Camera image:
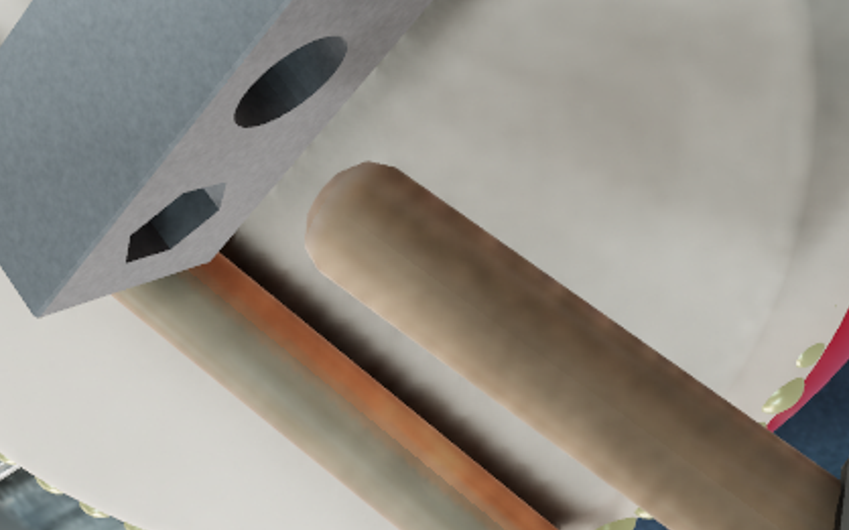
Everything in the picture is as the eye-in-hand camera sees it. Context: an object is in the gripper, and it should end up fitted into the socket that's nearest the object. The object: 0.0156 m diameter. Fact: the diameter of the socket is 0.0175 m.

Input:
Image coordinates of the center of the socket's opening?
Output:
[291, 82]

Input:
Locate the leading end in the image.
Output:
[327, 196]

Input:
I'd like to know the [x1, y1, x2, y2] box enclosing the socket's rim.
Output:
[233, 35, 347, 127]

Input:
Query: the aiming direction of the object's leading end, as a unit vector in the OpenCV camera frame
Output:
[-0.81, -0.53, 0.23]

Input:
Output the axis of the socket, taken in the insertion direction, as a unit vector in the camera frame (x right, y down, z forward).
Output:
[-0.62, -0.73, 0.29]

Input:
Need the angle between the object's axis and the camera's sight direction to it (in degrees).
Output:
74 deg

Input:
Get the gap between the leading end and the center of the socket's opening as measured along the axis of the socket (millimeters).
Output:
15.7 mm

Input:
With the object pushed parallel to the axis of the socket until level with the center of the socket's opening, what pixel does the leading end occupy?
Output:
[254, 102]

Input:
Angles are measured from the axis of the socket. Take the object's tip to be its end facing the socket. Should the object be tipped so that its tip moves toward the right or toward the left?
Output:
Its tip should move toward the right.

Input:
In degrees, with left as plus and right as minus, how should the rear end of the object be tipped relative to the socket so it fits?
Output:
+16°
